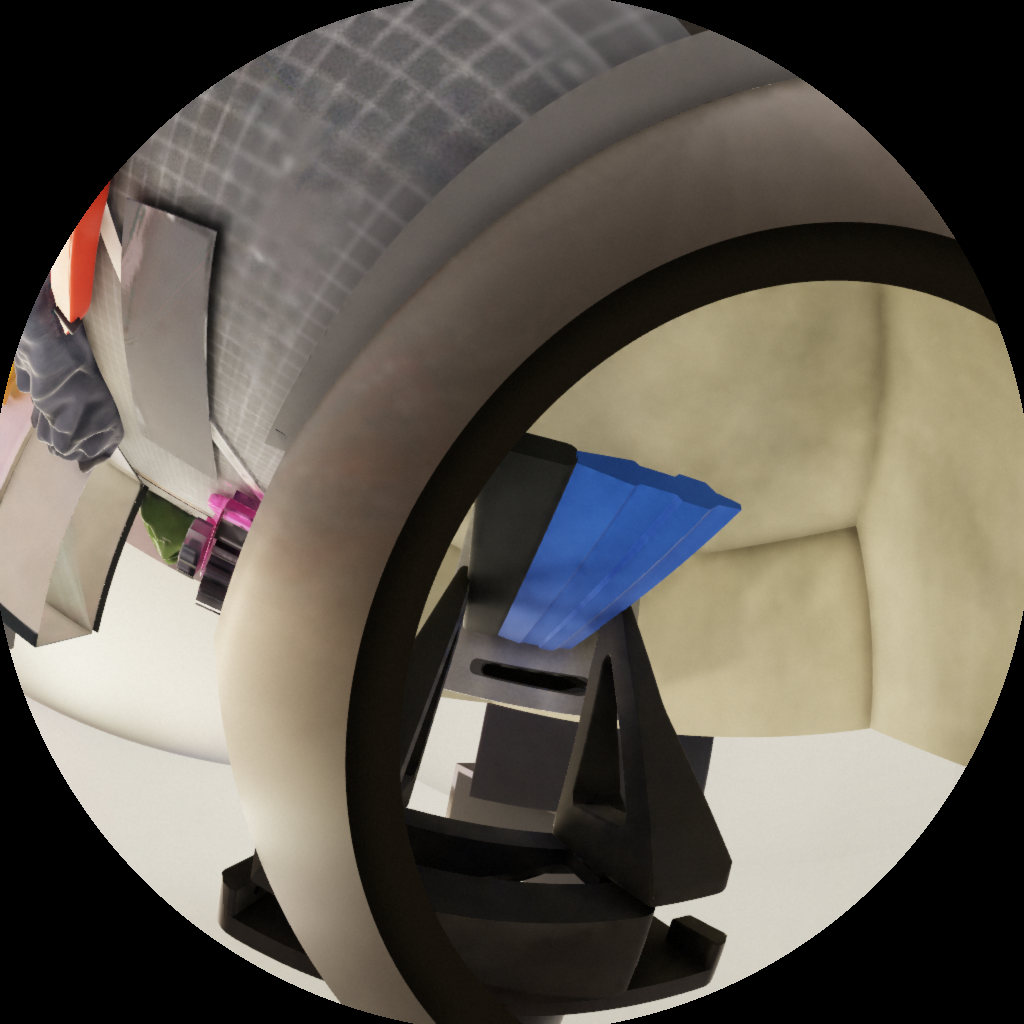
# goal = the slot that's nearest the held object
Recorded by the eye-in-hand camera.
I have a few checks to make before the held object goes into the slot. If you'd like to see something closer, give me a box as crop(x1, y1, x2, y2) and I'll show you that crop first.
crop(330, 440, 650, 760)
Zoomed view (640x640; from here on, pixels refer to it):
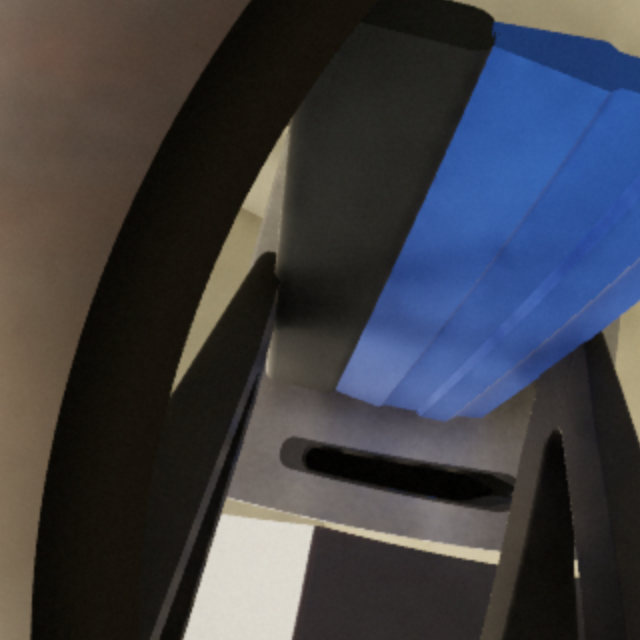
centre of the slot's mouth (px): [415, 478]
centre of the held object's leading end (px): [375, 393]
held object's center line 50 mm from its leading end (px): [438, 302]
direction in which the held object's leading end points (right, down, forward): [-0.15, 0.54, 0.83]
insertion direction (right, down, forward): [-0.06, 0.43, 0.90]

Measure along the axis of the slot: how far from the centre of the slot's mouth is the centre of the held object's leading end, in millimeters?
Unclear from nearly end-on: about 0 to 14 mm. A side view would help.
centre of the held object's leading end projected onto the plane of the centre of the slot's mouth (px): [374, 394]
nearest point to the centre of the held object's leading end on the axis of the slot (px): [416, 478]

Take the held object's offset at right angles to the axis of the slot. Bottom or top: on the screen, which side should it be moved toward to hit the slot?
bottom

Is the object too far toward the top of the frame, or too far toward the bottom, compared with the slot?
Too far toward the top

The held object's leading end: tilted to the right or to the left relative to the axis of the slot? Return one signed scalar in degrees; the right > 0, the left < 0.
-5

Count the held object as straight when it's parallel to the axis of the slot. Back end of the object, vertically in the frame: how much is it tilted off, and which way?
8°, up

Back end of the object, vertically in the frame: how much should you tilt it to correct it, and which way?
8°, down
